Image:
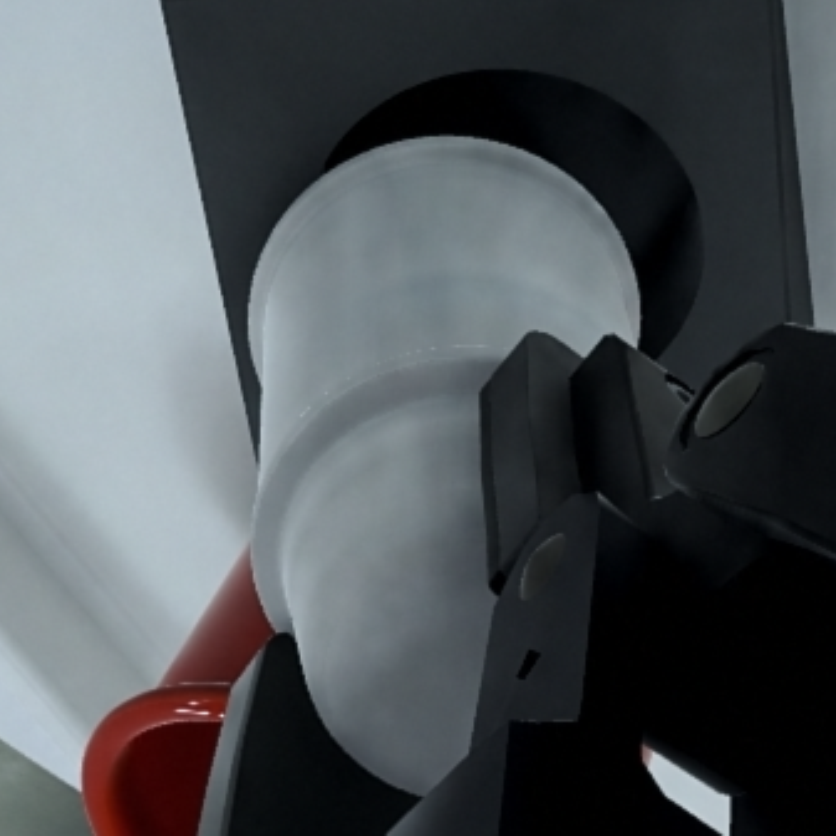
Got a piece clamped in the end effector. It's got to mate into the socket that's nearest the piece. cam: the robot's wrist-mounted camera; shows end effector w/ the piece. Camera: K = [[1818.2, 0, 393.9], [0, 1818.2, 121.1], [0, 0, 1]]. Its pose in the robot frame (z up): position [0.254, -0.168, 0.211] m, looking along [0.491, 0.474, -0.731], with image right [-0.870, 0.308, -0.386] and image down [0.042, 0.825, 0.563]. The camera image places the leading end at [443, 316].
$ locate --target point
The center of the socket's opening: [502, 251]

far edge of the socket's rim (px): [486, 416]
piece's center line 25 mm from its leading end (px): [453, 420]
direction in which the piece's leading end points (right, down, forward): [-0.02, -0.33, 0.94]
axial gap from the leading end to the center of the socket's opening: 5.7 mm
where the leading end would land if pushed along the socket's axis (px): [446, 291]
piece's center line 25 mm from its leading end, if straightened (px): [429, 442]
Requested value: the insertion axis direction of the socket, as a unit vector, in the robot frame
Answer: [0.35, 0.09, -0.93]
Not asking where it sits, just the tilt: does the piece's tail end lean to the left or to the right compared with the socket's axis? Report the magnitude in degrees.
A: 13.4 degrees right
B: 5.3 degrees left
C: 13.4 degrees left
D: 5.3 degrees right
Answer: D
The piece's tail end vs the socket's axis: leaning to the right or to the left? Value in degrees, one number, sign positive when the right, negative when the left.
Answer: +5.3
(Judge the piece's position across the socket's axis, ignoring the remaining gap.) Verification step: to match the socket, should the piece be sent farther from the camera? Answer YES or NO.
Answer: NO
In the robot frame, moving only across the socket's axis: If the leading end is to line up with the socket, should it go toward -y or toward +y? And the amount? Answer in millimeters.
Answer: 3.6 mm -y
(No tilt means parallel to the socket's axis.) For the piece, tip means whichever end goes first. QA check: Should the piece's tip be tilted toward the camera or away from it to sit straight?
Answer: The tip should be tilted 6.7° toward the camera.
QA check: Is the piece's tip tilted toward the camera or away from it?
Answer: The tip is tilted 6.7° away from the camera.
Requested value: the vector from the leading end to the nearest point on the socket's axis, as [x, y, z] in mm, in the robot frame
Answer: [-7.4, -3.6, -3.1]
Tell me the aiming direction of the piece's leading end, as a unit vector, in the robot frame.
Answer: [0.46, 0.17, -0.87]
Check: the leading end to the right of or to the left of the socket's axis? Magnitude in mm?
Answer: 6.2 mm left
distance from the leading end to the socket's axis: 8.8 mm
